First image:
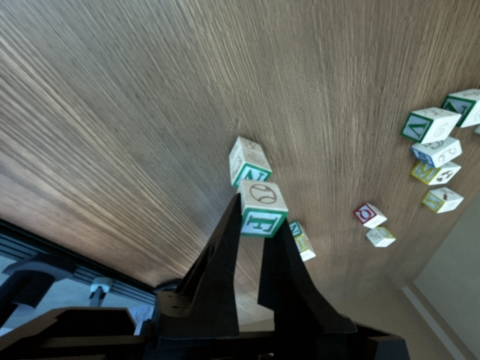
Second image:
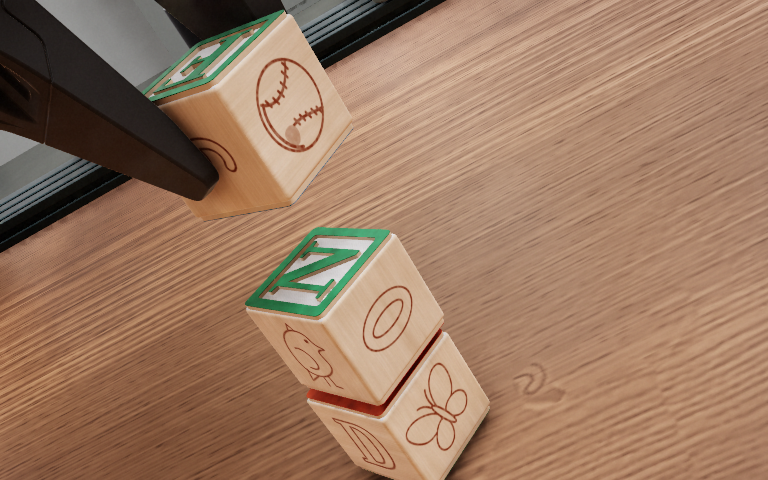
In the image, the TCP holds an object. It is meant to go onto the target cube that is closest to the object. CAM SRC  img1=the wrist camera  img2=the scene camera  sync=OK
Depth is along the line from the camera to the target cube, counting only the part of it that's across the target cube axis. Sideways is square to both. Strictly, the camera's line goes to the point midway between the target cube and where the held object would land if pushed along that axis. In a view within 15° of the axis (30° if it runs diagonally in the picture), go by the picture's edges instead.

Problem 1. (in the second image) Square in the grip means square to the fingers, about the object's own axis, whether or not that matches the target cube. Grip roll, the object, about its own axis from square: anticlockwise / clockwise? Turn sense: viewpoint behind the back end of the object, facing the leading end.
Anticlockwise
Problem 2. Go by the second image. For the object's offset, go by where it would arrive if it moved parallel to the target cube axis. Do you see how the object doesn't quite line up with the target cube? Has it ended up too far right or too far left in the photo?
It's ended up too far right.
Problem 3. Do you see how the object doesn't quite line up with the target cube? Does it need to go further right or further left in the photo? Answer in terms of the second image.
It needs to go further left.
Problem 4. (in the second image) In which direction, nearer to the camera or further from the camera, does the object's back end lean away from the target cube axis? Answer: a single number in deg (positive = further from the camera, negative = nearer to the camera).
1
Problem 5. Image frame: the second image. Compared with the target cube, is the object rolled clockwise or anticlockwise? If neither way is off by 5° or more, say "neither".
Anticlockwise
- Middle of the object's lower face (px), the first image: [253, 194]
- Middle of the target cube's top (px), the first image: [251, 179]
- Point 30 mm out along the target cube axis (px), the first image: [257, 202]
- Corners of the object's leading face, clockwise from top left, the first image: [241, 177], [276, 183], [264, 208], [232, 204]
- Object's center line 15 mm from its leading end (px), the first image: [257, 208]
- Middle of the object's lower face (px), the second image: [278, 173]
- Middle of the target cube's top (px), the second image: [316, 267]
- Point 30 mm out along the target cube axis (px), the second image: [247, 167]
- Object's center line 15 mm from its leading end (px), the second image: [241, 118]
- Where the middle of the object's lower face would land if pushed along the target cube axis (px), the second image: [333, 256]
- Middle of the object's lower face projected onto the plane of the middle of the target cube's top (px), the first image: [249, 176]
